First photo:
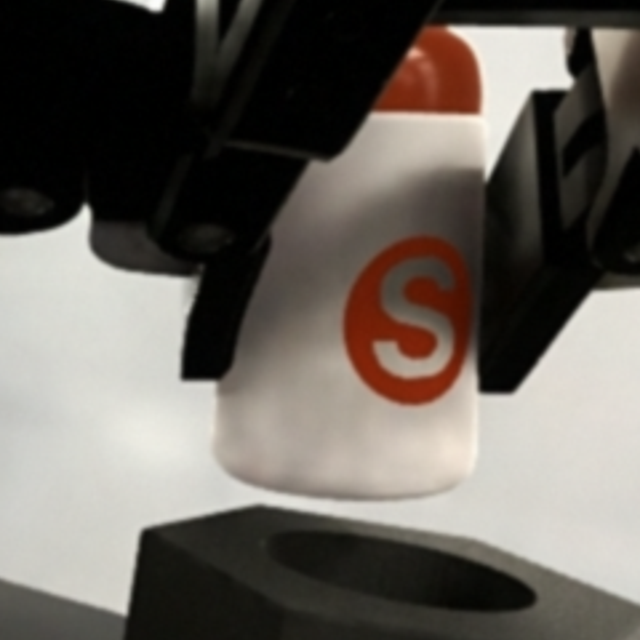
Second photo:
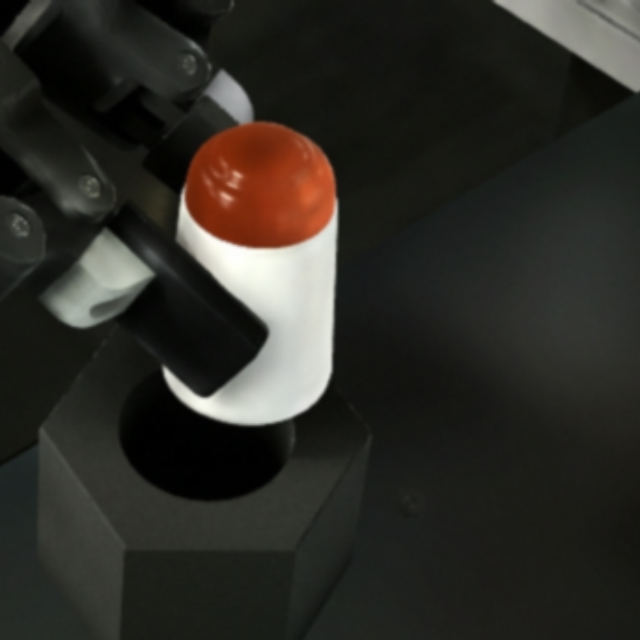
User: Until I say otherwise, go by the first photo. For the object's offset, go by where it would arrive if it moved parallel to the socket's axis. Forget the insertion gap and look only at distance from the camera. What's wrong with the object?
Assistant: Too far from the camera.
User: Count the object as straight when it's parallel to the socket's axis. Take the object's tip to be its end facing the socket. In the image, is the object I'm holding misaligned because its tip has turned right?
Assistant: Yes
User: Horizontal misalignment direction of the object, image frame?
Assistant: left
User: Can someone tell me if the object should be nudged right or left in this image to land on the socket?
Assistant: It should be nudged right.
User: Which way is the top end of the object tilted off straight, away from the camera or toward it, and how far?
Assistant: Toward the camera, 5 degrees
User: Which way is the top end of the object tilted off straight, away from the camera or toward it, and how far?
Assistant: Toward the camera, 5 degrees
